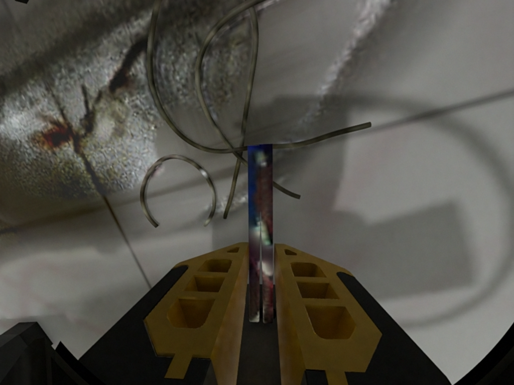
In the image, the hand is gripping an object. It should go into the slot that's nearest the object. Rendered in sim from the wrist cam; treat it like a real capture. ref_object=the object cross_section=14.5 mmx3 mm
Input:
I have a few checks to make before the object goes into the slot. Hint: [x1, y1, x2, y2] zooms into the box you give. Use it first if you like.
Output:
[170, 260, 290, 380]
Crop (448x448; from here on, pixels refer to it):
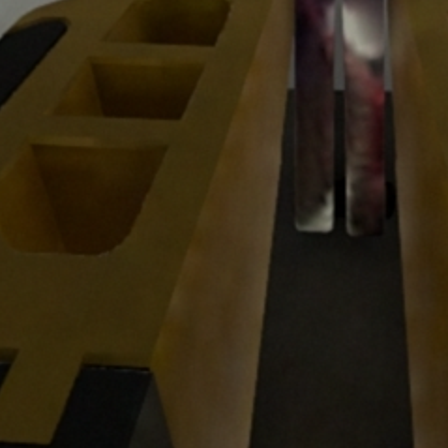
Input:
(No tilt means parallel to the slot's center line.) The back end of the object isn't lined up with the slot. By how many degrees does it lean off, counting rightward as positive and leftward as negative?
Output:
+8°
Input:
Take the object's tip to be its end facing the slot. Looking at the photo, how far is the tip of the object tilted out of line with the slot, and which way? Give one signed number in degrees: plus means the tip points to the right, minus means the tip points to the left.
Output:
-8°
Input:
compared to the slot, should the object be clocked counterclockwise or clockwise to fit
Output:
clockwise
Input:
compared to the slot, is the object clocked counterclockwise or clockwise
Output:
counterclockwise
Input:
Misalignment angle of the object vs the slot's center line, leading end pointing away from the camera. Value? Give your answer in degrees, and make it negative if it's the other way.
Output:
3
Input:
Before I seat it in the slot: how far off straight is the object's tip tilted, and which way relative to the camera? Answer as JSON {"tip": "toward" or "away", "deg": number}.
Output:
{"tip": "away", "deg": 3}
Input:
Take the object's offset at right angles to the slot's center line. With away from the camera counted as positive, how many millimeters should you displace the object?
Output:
8 mm
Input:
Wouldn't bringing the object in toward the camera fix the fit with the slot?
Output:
No
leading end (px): (340, 226)
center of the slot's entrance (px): (342, 197)
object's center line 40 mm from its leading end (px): (338, 24)
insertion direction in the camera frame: [0.16, 0.95, 0.26]
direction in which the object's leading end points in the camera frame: [0.01, 0.95, 0.30]
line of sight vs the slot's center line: 41°
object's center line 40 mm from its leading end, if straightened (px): (300, 21)
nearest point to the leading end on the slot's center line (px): (340, 182)
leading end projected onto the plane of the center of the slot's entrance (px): (343, 242)
